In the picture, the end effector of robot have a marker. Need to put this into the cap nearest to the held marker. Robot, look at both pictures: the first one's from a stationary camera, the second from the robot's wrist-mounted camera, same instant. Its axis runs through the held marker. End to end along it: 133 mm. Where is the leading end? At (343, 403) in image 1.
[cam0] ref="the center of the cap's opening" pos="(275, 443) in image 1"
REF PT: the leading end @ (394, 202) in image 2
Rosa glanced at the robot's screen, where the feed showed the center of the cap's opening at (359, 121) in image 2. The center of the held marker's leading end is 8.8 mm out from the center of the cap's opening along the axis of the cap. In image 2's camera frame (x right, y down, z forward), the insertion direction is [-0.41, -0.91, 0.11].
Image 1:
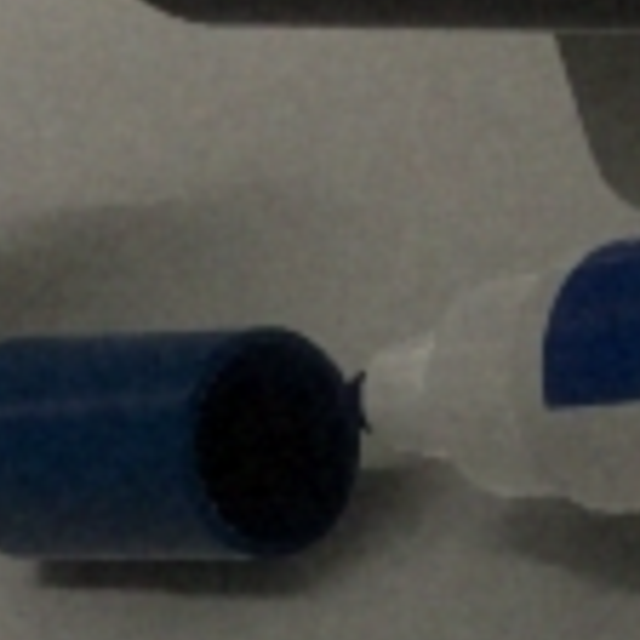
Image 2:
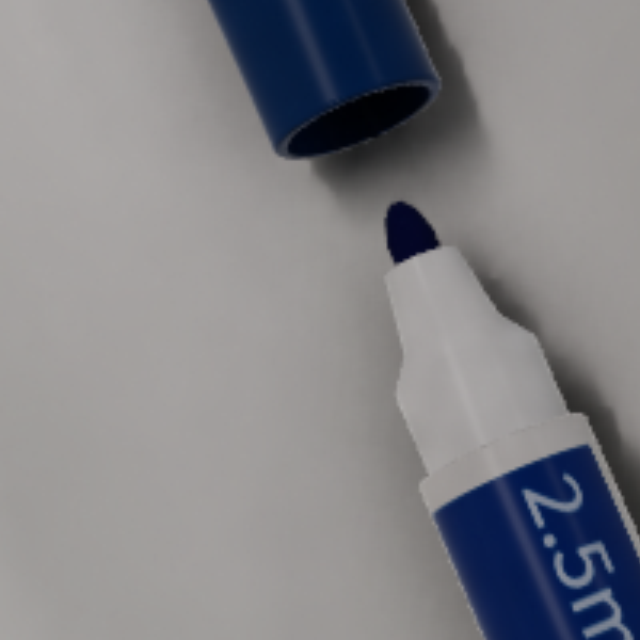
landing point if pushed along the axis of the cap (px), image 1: (261, 406)
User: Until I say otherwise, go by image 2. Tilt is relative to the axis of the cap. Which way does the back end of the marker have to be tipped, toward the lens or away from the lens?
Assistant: Away from the lens
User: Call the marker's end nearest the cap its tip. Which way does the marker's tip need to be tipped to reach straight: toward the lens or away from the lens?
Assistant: Toward the lens, by 2°.
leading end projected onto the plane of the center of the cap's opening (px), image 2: (356, 113)
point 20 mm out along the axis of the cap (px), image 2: (447, 322)
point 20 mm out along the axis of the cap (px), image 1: (474, 439)
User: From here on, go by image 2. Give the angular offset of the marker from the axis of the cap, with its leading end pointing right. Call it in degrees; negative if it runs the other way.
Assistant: 0
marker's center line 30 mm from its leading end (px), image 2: (529, 513)
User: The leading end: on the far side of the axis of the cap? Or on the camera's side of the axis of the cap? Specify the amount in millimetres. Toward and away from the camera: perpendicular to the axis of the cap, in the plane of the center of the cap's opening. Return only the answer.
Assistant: camera's side, 2.8 mm
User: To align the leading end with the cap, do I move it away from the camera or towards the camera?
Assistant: away
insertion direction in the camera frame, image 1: [-0.62, -0.05, 0.79]
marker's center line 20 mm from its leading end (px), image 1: (555, 383)
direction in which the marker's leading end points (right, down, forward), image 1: [-0.60, -0.02, 0.80]
